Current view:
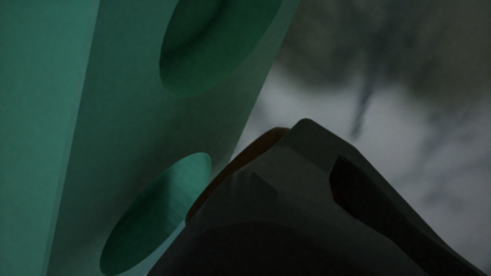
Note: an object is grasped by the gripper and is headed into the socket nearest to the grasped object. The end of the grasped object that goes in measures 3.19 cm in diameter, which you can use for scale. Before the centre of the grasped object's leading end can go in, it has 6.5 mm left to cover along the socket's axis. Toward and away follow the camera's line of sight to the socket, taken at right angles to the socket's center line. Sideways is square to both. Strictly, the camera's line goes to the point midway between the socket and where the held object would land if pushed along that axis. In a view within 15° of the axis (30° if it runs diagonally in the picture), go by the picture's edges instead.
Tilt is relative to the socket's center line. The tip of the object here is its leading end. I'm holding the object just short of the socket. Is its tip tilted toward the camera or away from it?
Toward the camera.
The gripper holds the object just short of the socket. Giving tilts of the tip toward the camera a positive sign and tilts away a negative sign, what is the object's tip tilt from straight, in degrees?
+7°
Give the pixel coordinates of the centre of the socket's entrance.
[159, 214]
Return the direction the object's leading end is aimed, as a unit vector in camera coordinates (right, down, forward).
[-0.71, -0.68, 0.18]
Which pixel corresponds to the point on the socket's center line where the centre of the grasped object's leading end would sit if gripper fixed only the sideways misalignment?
[181, 234]
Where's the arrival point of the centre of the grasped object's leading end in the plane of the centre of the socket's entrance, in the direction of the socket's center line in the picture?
[210, 156]
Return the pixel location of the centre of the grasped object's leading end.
[232, 174]
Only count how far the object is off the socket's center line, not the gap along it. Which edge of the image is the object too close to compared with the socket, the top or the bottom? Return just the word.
top
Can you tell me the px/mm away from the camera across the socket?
1.5
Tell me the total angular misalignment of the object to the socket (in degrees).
9°
